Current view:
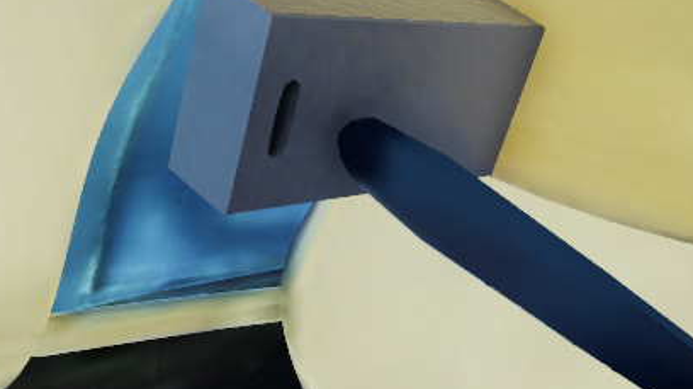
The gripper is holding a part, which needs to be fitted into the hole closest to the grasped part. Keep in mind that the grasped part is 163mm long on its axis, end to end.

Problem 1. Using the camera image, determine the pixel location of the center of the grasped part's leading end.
(345, 135)
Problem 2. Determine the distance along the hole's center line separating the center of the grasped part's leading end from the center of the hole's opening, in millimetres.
2 mm
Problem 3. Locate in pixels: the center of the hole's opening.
(283, 119)
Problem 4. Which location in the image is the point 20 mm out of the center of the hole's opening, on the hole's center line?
(375, 189)
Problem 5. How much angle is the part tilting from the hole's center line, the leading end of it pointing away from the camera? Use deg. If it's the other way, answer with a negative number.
0
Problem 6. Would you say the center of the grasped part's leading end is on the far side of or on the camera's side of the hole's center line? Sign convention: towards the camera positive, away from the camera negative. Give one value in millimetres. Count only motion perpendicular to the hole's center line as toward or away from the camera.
-10
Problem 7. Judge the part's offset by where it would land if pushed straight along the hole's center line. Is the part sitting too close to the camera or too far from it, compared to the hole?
Too far
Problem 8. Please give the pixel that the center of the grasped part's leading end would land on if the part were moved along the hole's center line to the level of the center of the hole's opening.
(335, 127)
